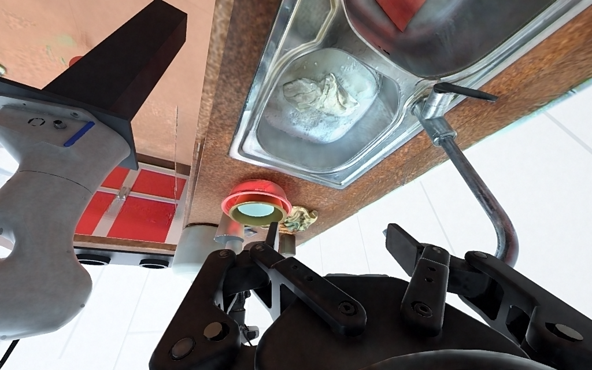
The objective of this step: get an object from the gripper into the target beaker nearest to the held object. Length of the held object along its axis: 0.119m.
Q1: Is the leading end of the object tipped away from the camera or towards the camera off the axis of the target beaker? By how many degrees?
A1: 0°
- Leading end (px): (234, 241)
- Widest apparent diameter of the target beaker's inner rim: 30 px
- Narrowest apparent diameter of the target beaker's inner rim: 9 px
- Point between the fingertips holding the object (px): (239, 269)
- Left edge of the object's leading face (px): (227, 241)
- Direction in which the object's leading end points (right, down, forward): [-0.07, -0.84, 0.54]

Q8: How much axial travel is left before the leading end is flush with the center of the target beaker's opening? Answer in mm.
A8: Hard to tell from this far: probably 0 to 15 mm. A closer look would settle it.
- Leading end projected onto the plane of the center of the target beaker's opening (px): (234, 240)
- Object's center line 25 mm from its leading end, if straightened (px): (233, 248)
